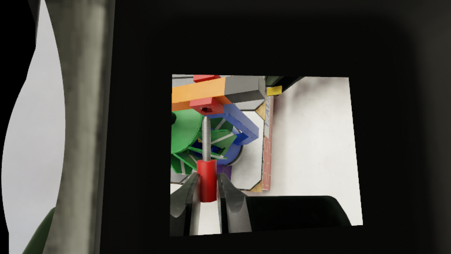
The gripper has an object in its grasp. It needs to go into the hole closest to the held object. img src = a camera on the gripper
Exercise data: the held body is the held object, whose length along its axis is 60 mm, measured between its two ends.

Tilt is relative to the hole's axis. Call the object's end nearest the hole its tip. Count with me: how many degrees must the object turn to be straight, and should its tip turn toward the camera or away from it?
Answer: 15 degrees, away from the camera.
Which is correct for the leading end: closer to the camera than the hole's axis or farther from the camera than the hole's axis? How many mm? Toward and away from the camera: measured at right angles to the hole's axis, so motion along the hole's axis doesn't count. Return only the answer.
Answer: farther, 2.8 mm
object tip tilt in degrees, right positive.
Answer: -7
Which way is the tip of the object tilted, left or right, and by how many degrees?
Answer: Left, 7 degrees
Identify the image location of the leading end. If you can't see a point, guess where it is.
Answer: [206, 116]
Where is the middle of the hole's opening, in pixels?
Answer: [206, 109]
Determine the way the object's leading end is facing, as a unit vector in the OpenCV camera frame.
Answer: [-0.01, -1.00, 0.03]
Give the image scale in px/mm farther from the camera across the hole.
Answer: 0.5
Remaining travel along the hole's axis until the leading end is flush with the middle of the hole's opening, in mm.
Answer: 3.9 mm
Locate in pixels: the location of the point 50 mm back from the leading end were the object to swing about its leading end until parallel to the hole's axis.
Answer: [198, 187]
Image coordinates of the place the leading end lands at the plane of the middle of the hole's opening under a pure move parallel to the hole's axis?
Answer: [206, 111]
